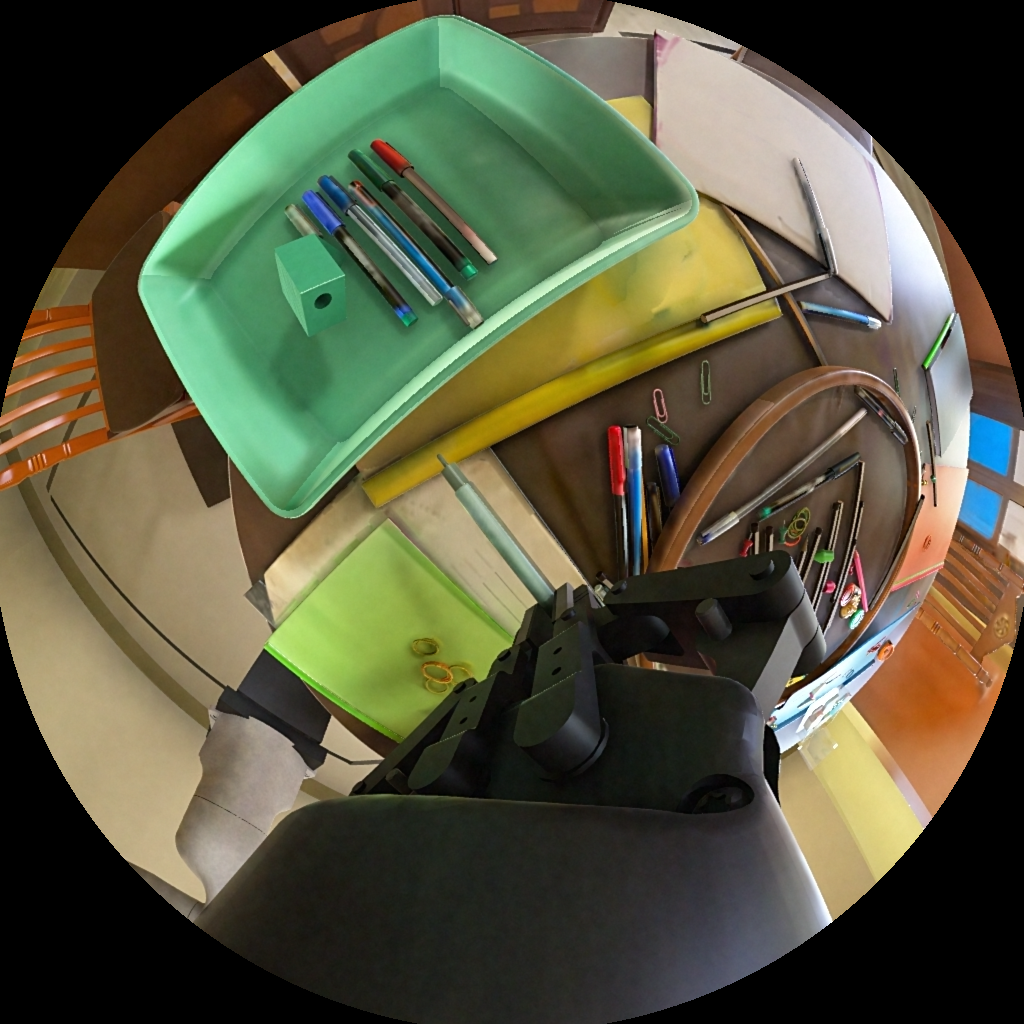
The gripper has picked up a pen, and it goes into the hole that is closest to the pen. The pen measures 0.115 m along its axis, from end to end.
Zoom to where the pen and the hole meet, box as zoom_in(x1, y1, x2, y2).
zoom_in(190, 200, 510, 520)
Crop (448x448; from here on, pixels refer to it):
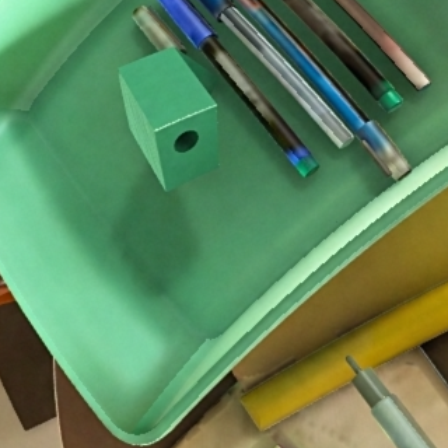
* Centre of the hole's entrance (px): (186, 141)
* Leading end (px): (346, 356)
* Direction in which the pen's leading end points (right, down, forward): [-0.61, -0.79, 0.02]
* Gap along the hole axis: 102 mm
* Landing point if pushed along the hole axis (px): (201, 147)
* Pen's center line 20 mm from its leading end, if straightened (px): (384, 408)

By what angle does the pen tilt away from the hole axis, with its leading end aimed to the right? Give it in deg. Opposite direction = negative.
-1.3

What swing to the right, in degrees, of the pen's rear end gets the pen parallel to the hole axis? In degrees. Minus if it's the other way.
-1.3

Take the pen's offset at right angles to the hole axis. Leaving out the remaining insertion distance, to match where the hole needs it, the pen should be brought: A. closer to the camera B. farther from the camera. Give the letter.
A

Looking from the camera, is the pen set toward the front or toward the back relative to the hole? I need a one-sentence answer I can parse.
It is set toward the back.

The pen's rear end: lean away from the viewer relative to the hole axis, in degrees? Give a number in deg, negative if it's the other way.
-2.7

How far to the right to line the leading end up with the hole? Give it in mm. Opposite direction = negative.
-4
